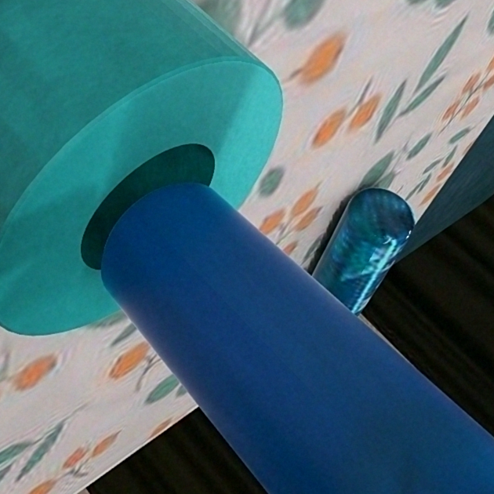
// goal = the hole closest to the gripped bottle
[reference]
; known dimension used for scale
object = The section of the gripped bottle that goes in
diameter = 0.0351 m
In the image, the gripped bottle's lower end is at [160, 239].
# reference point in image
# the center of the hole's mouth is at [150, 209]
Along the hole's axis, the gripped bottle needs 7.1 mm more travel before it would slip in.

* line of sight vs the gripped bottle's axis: 50 degrees
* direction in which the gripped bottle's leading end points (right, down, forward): [-0.58, -0.52, 0.63]
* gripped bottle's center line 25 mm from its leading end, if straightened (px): [227, 313]

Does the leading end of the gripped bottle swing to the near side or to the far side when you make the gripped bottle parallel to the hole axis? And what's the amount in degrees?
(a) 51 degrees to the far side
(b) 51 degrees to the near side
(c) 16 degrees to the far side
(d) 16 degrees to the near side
d

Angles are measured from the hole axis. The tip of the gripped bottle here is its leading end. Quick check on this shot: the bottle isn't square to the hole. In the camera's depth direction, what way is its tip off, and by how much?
Away from the camera, 16°

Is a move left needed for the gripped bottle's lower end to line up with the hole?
no

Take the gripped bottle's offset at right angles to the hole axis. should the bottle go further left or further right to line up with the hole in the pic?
further right
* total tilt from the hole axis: 16 degrees
